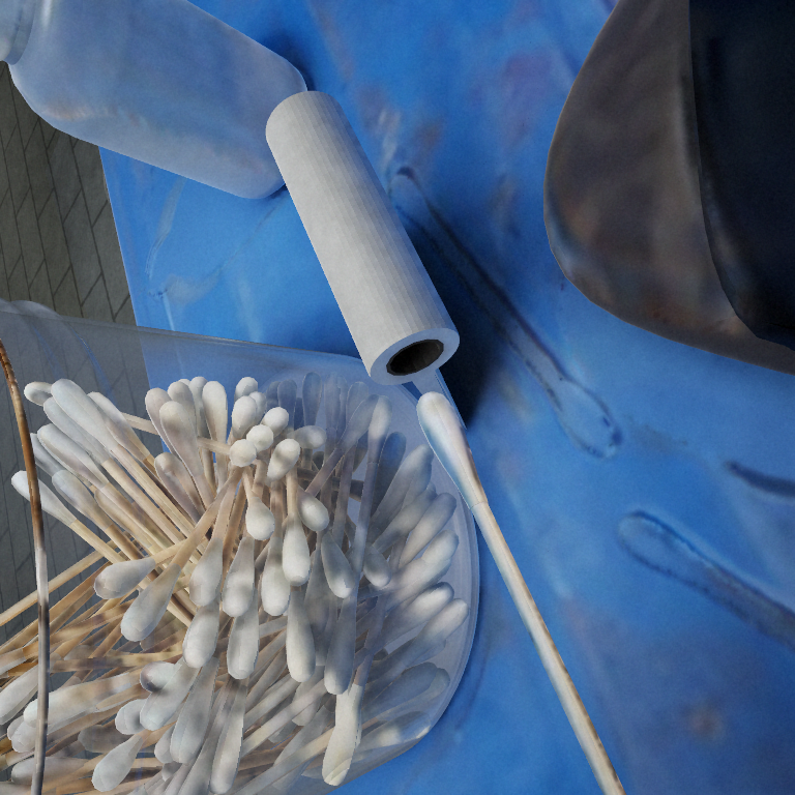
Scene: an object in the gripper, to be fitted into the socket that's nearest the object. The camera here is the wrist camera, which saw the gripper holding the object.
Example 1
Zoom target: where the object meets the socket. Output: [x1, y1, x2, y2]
[230, 230, 690, 690]
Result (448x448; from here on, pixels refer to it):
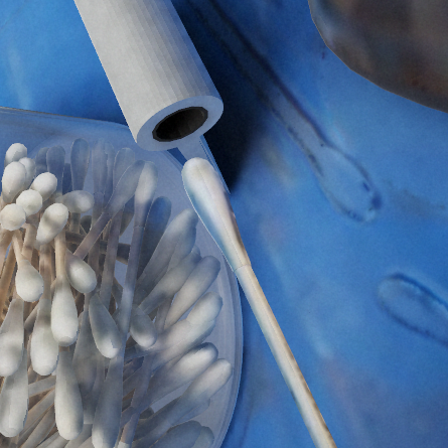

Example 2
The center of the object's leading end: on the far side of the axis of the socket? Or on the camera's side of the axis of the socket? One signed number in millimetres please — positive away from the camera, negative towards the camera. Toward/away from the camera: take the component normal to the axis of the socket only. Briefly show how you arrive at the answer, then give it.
Leading end at [191, 160], socket at [180, 124]
Gap along the axis ≈ 7.5 mm
Pushed straight in, it lands at [169, 112]
Its miss has a component of 15.7 px towards the camera
Scale that way ≈ 3.41 px/mm
Offset = 15.7 / 3.41 = 4.6 mm
=> -4.6

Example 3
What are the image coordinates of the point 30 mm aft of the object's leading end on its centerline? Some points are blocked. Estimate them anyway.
[301, 395]

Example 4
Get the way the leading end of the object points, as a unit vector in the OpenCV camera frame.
[-0.37, -0.83, 0.41]

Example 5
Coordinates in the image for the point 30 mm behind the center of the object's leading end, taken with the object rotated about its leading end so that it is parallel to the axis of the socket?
[302, 395]

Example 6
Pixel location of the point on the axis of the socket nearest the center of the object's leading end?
[202, 170]
